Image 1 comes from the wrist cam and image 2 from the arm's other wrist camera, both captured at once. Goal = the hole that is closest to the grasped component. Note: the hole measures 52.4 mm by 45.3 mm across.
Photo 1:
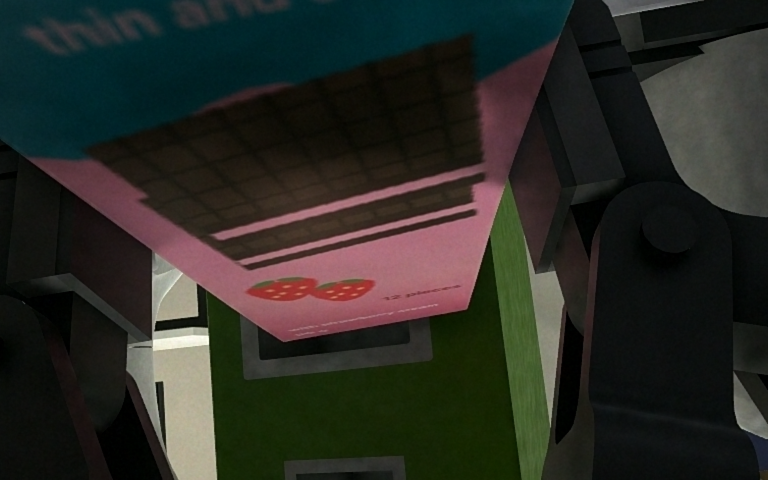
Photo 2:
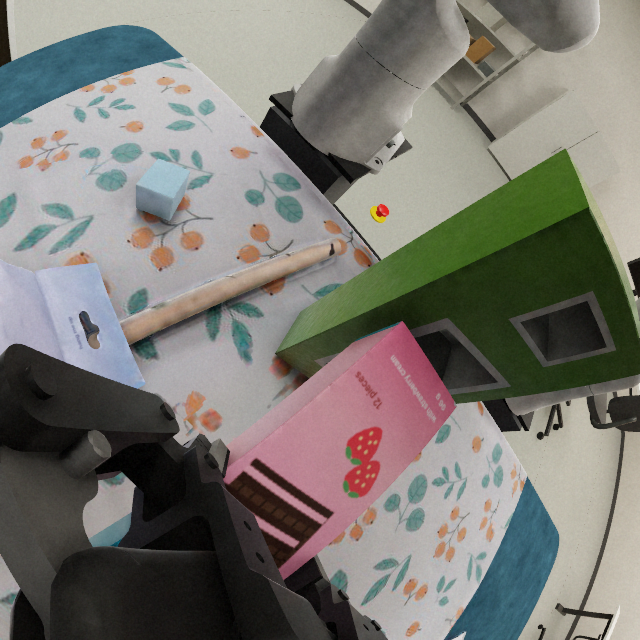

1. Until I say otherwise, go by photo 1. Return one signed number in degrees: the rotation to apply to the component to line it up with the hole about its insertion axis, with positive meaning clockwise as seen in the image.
5
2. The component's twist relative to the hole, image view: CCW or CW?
CCW
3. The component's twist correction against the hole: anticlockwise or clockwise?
The twist correction is clockwise.
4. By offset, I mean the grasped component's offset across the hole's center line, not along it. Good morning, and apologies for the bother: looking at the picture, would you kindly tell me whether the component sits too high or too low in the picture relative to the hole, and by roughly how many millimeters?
Too high, by 10.8 mm
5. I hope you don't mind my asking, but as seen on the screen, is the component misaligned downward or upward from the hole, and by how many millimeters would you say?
Upward, 10.8 mm
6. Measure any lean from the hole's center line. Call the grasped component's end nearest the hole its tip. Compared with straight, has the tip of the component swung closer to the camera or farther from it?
farther
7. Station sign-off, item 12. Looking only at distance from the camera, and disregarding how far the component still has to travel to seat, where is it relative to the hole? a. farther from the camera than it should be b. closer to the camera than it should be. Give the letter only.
b
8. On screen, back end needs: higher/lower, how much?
Lower, 12°
